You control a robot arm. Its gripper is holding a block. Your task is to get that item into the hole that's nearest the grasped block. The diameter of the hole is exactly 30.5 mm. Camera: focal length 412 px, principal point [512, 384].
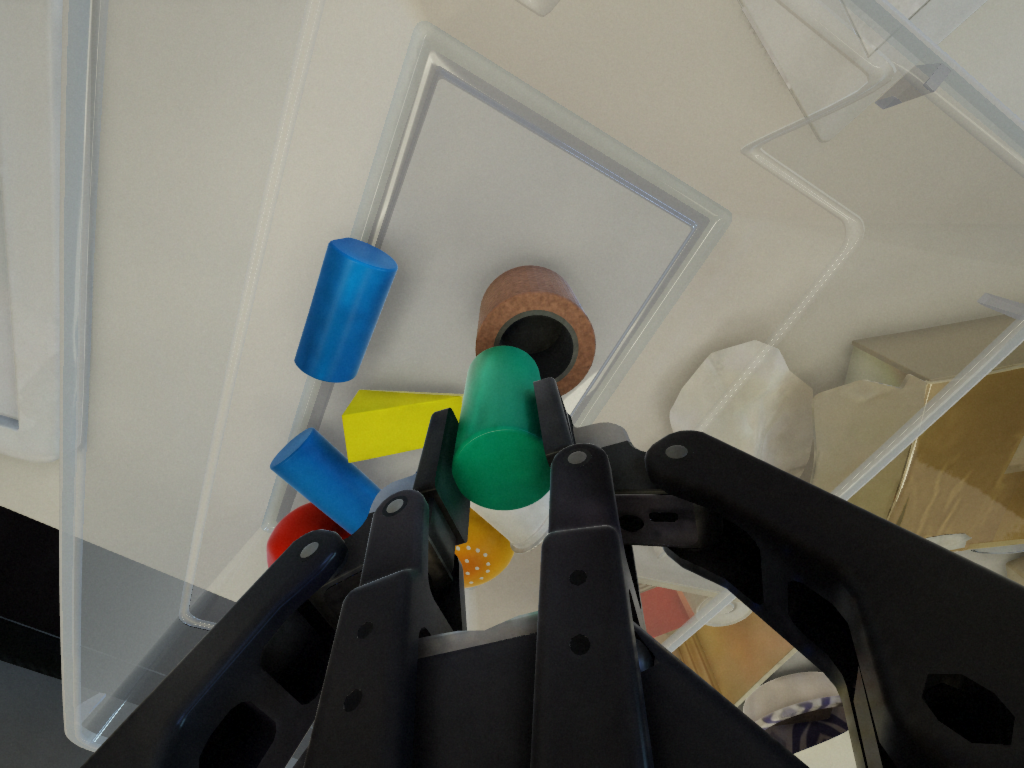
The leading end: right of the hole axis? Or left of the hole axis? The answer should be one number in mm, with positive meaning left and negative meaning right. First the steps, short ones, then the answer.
Leading end at [503, 377], hole at [535, 351]
Gap along the axis ≈ 6.7 mm
Pushed straight in, it lands at [503, 370]
Its miss has a component of 34.5 px left
Scale that way ≈ 2.44 px/mm
Offset = 34.5 / 2.44 = 14.1 mm
Answer: 14.1
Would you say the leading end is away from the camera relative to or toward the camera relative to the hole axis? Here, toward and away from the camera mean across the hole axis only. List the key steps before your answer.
Leading end at [503, 377], hole at [535, 351]
Gap along the axis ≈ 6.7 mm
Pushed straight in, it lands at [503, 370]
Its miss has a component of 15.2 px away from the camera
Scale that way ≈ 2.21 px/mm
Offset = 15.2 / 2.21 = 6.9 mm
Answer: away
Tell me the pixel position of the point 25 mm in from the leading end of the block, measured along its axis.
[503, 409]
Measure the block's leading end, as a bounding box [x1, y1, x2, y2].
[467, 344, 539, 408]
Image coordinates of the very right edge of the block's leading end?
[539, 373]
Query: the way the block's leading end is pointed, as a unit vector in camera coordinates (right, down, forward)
[-0.02, -0.46, 0.89]
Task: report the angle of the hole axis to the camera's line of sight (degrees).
24
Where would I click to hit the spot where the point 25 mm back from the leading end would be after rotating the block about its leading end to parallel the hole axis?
[504, 410]
